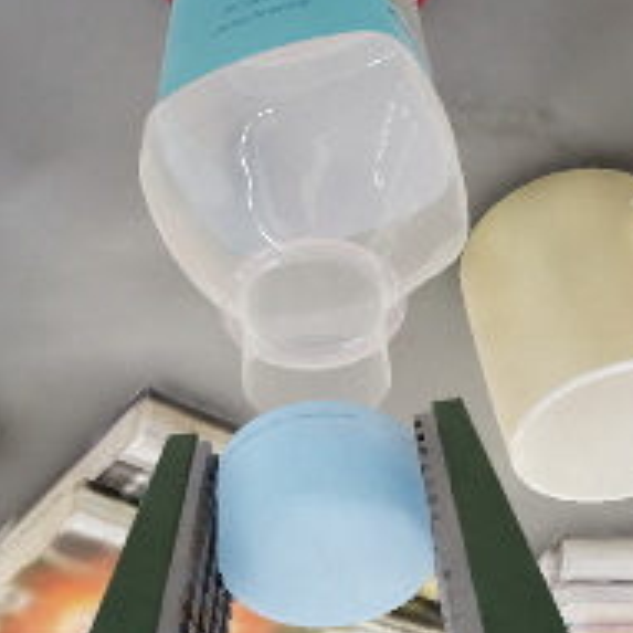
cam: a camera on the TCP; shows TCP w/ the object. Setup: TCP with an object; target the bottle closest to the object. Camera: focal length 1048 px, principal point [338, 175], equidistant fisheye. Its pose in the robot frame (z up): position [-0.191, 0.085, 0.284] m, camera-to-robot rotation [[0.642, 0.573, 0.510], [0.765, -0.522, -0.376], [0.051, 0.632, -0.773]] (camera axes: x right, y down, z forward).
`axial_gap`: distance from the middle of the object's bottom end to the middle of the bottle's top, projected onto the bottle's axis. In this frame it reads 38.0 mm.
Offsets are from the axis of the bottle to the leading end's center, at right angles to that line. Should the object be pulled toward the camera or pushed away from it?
pushed
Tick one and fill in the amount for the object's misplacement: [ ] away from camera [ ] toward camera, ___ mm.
Toward camera, 3.6 mm
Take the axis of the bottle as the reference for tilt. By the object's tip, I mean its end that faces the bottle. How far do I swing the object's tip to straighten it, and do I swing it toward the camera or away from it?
9°, toward the camera
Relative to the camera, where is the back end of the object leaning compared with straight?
Toward the camera
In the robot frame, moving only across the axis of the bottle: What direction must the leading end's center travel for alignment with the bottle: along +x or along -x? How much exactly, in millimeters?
+x, 2.8 mm
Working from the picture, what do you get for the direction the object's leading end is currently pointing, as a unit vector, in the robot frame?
[0.12, -0.11, -0.99]
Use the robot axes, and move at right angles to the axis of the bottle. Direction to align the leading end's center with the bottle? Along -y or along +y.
-y
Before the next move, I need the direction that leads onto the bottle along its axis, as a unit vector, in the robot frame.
[0.00, 0.00, -1.00]
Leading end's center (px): [321, 473]
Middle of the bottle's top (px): [313, 310]
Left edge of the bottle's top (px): [219, 314]
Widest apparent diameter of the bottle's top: 187 px
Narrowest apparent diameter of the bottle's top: 128 px
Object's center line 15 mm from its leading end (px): [326, 548]
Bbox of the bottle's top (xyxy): [219, 242, 406, 370]
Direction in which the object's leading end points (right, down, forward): [-0.06, -0.50, 0.86]
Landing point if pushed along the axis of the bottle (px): [312, 296]
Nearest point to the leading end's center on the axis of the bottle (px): [322, 486]
